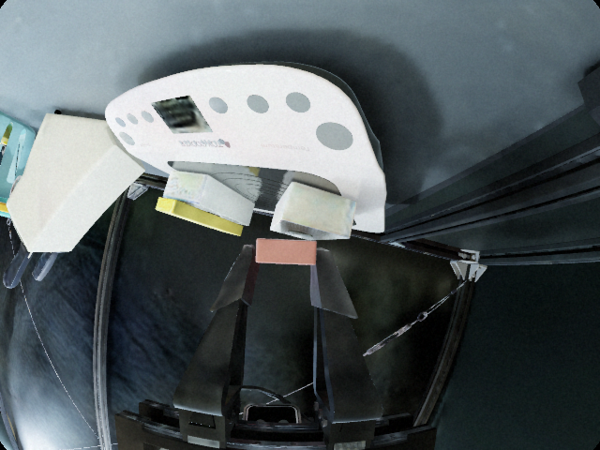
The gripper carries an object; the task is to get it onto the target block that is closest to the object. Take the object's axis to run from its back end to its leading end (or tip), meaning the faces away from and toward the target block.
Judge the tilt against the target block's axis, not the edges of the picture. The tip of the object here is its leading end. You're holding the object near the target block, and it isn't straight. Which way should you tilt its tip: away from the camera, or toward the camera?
away
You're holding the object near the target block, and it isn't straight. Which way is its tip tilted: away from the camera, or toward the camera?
toward
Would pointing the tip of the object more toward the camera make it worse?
Yes
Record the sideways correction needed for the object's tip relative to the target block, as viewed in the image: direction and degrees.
Right, 12°
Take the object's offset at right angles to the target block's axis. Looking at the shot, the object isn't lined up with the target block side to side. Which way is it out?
Left
